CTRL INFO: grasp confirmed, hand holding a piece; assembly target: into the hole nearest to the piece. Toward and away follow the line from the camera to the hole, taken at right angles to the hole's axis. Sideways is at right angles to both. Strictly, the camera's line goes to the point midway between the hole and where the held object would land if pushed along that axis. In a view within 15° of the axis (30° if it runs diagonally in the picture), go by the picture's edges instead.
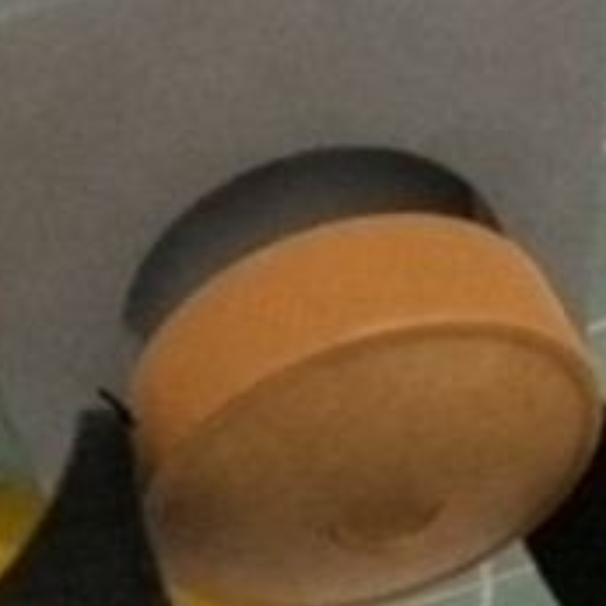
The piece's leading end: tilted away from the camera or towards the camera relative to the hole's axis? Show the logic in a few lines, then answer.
Leading end at [348, 392]
20 mm back along its center line: [384, 512]
If it were straight, that would be at [383, 507]
The difference has a component of 4.6 px away from the camera
At about 4.45 px/mm, that's 4.6 / 4.45 = 1.0 mm
Its tail end leans asin(1.0 / 20) = 3° that way, so its leading end points towards the camera
=> towards
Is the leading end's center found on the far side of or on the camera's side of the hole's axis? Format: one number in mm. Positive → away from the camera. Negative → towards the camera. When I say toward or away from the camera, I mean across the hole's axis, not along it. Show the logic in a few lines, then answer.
Leading end at [348, 392], hole at [322, 321]
Gap along the axis ≈ 19.1 mm
Pushed straight in, it lands at [318, 303]
Its miss has a component of 18.3 px towards the camera
Scale that way ≈ 4.72 px/mm
Offset = 18.3 / 4.72 = 3.9 mm
=> -3.9
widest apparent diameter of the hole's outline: 400 px
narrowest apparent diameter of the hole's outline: 293 px
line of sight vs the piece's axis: 52°
